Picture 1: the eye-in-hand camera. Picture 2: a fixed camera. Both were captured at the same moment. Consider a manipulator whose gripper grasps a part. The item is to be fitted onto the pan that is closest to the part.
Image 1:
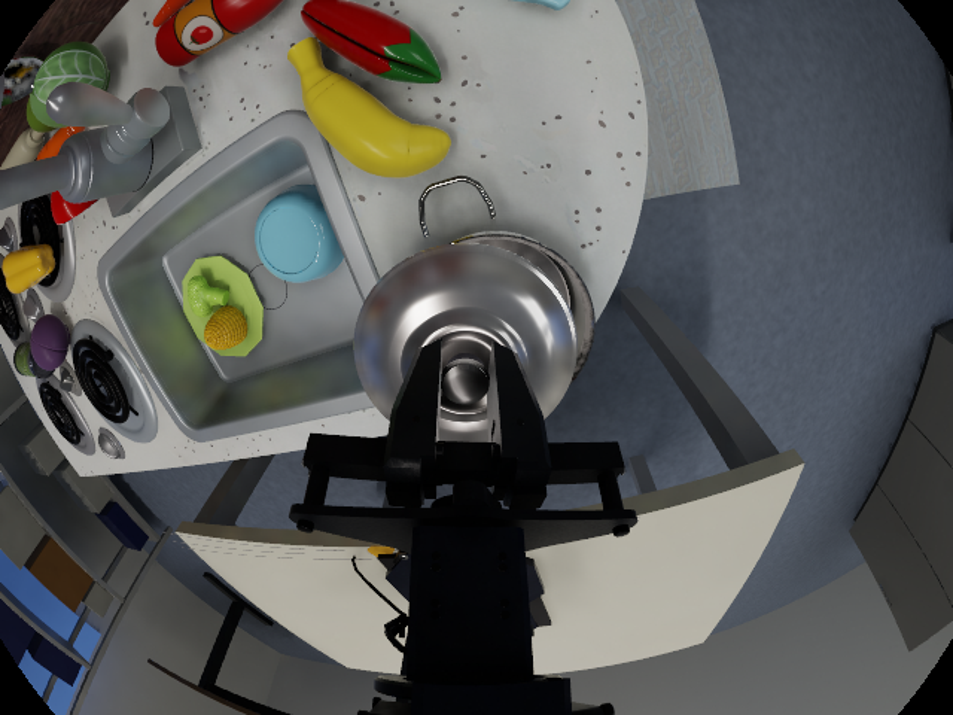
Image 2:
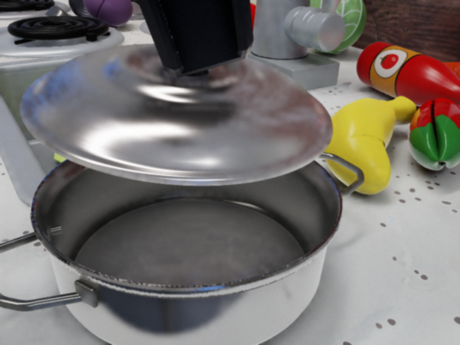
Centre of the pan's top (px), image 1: [495, 334]
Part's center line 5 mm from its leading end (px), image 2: [184, 91]
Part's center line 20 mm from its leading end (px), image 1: [465, 379]
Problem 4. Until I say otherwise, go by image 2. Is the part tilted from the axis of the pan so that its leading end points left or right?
Left
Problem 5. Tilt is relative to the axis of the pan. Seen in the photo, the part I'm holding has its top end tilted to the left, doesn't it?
No
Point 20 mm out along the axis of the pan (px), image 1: [494, 354]
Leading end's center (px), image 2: [183, 105]
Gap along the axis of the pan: 23 mm
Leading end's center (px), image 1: [465, 357]
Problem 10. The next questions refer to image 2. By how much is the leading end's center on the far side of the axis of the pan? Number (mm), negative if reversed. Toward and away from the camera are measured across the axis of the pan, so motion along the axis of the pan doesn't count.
12
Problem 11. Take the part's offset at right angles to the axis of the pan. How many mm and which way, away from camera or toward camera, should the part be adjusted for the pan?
12 mm toward the camera.
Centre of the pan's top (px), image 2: [191, 184]
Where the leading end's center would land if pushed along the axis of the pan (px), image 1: [469, 333]
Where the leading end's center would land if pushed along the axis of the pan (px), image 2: [184, 167]
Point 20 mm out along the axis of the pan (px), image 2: [190, 128]
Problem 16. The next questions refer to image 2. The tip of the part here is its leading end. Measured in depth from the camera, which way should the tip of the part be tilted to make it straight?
Toward the camera
